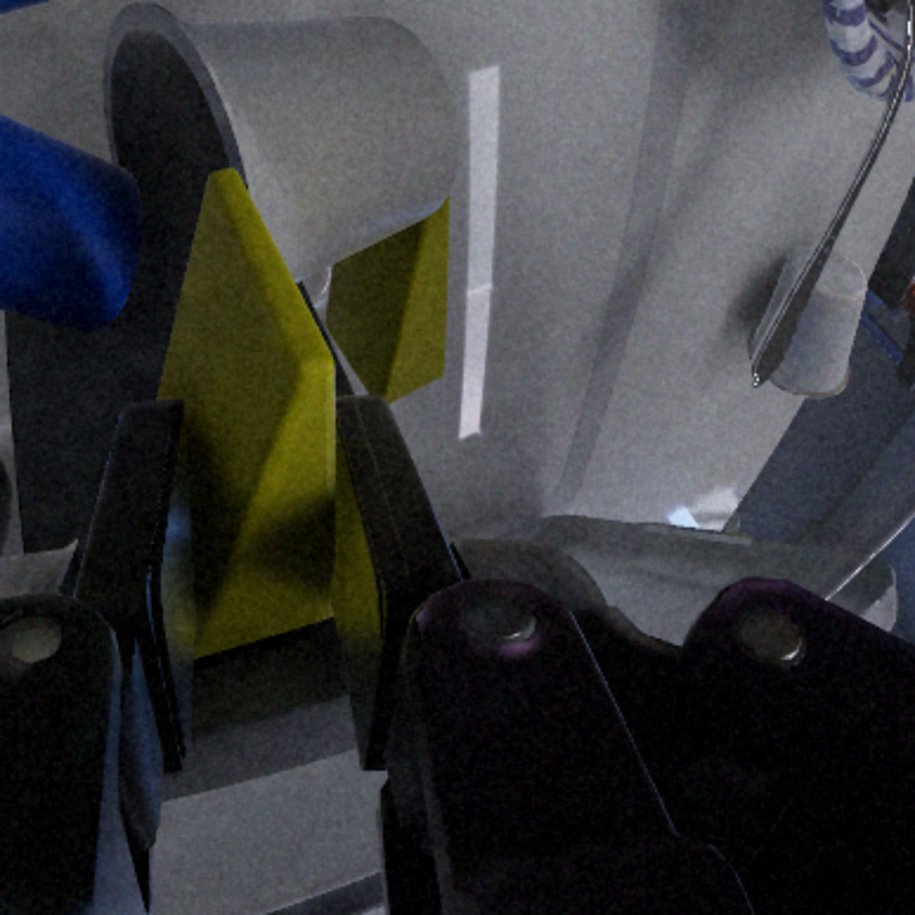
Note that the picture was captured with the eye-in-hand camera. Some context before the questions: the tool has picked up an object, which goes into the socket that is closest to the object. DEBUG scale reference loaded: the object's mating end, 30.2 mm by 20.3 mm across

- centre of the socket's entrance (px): [214, 553]
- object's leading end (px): [230, 543]
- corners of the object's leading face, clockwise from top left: [138, 475], [268, 437], [337, 618], [185, 664]
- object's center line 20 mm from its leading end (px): [207, 457]
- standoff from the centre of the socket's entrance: 1.5 mm
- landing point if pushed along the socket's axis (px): [232, 548]
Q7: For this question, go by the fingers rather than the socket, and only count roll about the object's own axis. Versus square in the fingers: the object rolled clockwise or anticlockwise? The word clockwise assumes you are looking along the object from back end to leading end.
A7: anticlockwise
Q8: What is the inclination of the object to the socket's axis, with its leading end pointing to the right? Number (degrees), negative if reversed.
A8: -1
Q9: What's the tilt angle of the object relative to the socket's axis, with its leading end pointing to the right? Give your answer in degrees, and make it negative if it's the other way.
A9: -1
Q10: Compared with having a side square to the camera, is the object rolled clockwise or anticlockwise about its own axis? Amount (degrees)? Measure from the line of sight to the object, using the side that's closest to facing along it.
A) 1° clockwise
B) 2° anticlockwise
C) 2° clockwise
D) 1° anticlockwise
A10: B
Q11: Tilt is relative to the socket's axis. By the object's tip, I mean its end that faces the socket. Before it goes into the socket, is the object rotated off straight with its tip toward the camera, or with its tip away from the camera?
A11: It's rotated with its tip toward the camera.
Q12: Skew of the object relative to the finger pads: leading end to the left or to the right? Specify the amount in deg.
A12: 6° right
